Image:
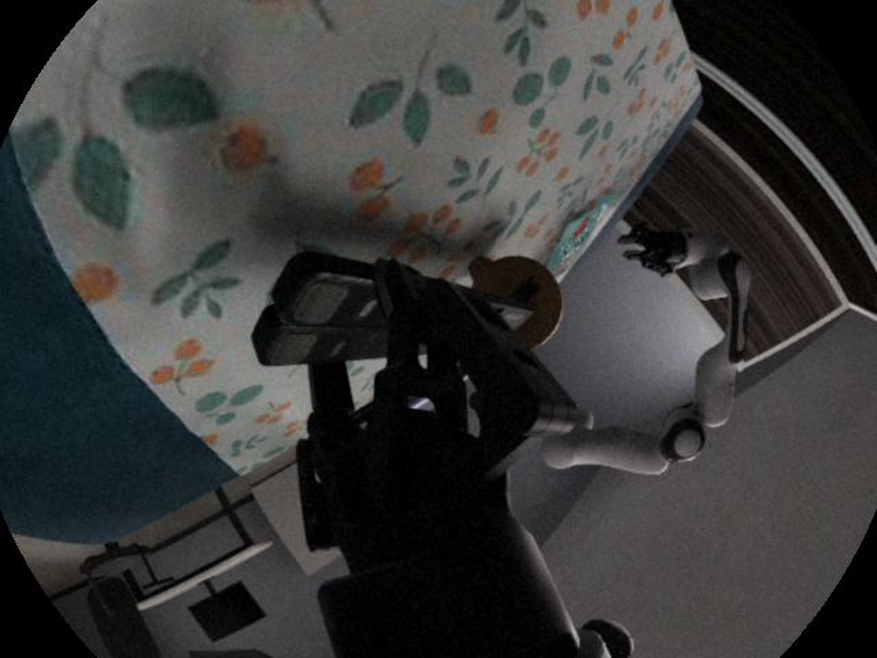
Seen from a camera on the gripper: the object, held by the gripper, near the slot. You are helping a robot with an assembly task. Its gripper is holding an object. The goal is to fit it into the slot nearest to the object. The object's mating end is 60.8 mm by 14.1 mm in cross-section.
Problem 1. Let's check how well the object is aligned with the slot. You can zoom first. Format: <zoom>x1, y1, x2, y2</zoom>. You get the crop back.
<zoom>410, 240, 590, 420</zoom>
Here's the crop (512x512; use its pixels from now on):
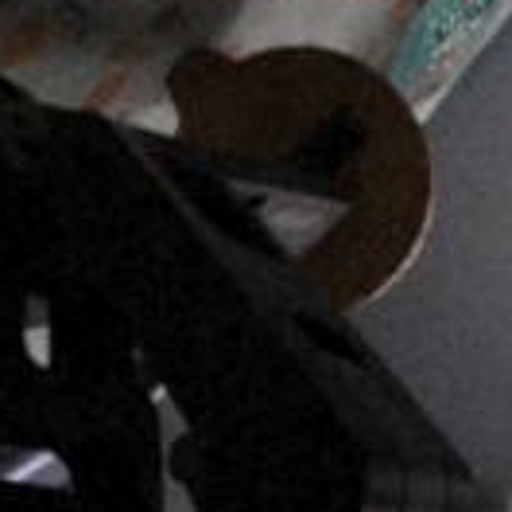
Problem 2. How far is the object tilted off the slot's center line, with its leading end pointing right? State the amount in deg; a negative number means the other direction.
9
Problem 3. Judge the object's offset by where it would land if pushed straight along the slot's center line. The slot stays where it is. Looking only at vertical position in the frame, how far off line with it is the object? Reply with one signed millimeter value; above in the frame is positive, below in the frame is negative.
-25 mm
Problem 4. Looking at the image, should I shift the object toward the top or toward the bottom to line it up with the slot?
Shift it toward the top of the image.
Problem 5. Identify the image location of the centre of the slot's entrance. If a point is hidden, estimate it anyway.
[294, 181]
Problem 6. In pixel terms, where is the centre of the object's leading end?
[287, 244]
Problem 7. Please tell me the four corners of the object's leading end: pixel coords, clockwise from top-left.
[228, 277], [327, 183], [349, 209], [248, 304]
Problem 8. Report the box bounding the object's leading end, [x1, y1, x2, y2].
[228, 183, 349, 304]
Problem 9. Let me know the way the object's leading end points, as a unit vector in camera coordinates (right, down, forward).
[0.56, 0.01, 0.83]
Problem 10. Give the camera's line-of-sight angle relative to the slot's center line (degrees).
13°
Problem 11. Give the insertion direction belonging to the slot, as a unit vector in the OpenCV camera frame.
[0.42, 0.00, 0.91]
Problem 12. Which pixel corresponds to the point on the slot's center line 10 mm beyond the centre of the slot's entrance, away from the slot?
[288, 179]
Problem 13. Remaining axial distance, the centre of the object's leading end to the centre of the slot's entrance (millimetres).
Hard to tell when looking along the axis: probably 0 to 36 mm. A side view would help.
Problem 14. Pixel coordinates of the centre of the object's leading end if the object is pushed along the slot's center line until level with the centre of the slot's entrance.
[289, 244]
